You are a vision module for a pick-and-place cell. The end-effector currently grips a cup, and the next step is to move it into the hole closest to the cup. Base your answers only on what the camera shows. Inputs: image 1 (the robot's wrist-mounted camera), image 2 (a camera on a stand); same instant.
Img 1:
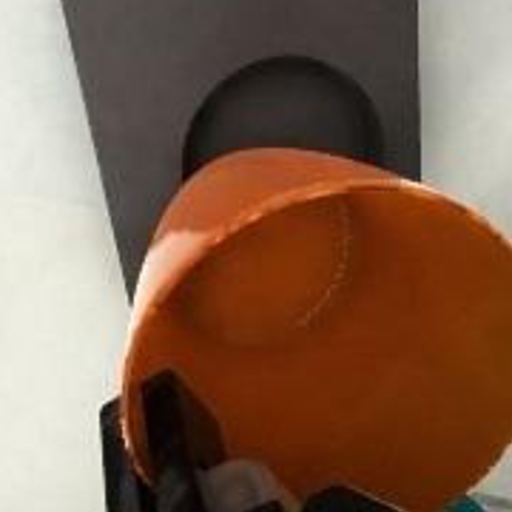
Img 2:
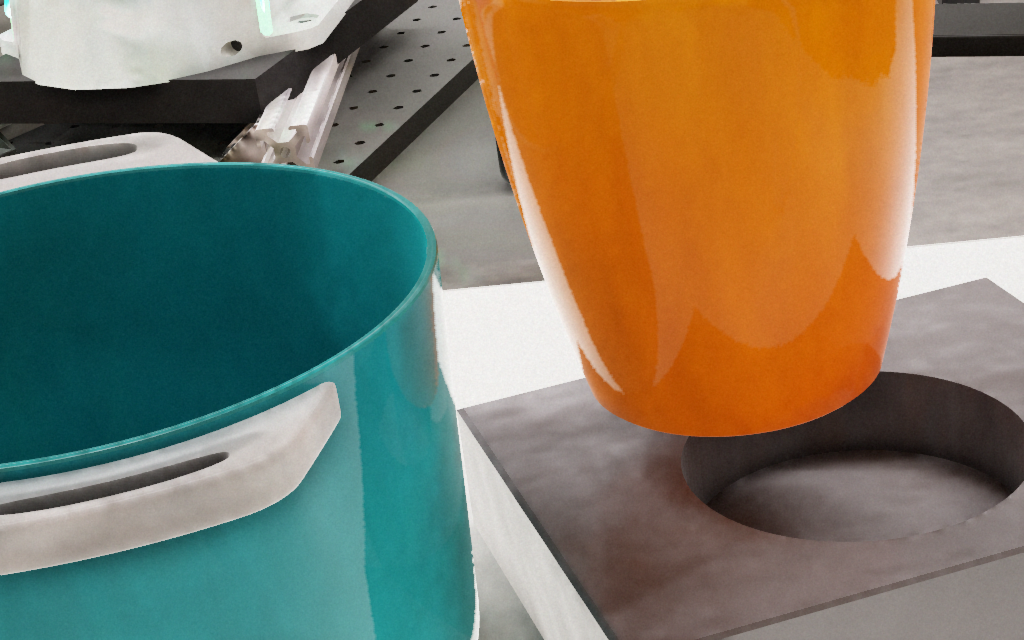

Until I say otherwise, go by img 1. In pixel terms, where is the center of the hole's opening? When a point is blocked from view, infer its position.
[285, 164]

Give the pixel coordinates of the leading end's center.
[254, 239]

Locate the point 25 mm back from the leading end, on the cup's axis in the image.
[274, 274]

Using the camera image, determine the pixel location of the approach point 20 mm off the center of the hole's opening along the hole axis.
[304, 183]

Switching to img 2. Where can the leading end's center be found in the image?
[734, 369]

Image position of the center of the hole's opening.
[854, 449]

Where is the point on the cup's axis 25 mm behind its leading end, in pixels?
[722, 239]

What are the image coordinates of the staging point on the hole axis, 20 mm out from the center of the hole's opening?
[848, 346]

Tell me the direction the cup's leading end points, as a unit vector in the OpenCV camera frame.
[0.13, 0.90, 0.42]

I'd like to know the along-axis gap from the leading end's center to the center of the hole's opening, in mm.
14 mm

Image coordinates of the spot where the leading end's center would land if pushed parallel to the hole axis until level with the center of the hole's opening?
[740, 437]

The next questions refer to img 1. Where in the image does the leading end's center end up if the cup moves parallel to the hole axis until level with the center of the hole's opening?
[245, 223]

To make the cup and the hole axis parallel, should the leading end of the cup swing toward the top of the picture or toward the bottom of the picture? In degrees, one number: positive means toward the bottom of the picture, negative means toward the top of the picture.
1

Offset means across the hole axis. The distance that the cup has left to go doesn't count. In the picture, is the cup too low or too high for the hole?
It's too low in the picture.

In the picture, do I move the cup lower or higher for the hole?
Move it higher in the picture.
